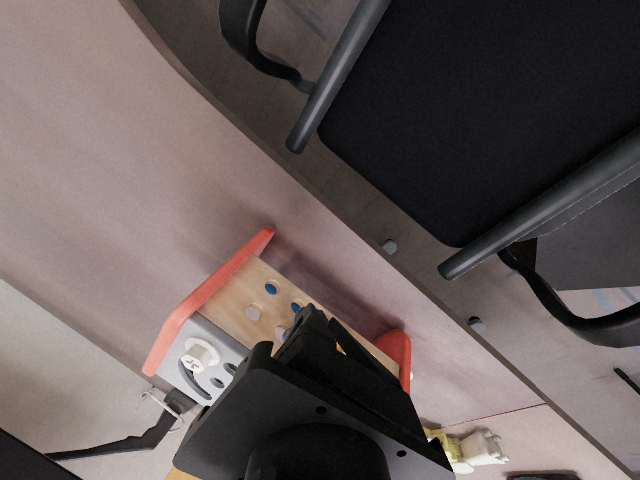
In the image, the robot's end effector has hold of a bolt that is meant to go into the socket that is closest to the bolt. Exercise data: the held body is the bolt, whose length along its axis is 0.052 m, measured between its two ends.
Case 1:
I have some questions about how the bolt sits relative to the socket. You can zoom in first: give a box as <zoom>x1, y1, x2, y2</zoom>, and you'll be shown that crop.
<zoom>240, 270, 340, 370</zoom>
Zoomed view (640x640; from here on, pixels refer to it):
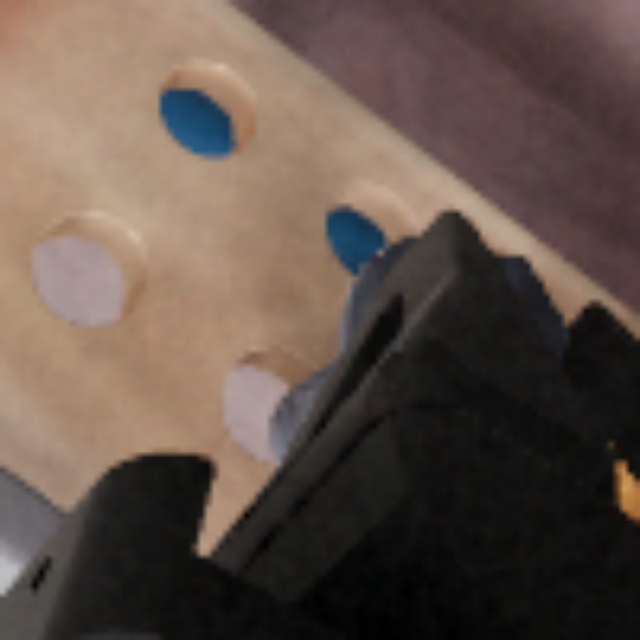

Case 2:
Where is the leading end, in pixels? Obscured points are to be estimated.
x=310, y=438

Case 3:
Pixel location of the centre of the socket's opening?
x=276, y=404

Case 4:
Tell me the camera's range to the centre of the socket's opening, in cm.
23.5 cm

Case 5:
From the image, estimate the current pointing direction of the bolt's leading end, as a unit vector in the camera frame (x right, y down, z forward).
[-0.54, 0.55, 0.63]

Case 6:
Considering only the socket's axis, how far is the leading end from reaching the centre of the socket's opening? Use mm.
0.6 mm

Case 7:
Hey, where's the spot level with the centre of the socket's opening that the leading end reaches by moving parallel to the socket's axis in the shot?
x=308, y=439

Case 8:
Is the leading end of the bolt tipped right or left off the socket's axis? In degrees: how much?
Unclear from this view: probably between 26 deg left and 2 deg right. I'd look again from closer, or from another side.

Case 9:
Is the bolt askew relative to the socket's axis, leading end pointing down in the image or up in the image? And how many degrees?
Hard to tell from this view: somewhere between 11 deg up and 16 deg down. A closer look or another angle would help.

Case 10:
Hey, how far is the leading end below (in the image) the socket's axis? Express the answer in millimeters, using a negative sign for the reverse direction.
+4.1

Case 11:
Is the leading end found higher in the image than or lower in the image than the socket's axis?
Lower

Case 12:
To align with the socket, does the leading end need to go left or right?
Left
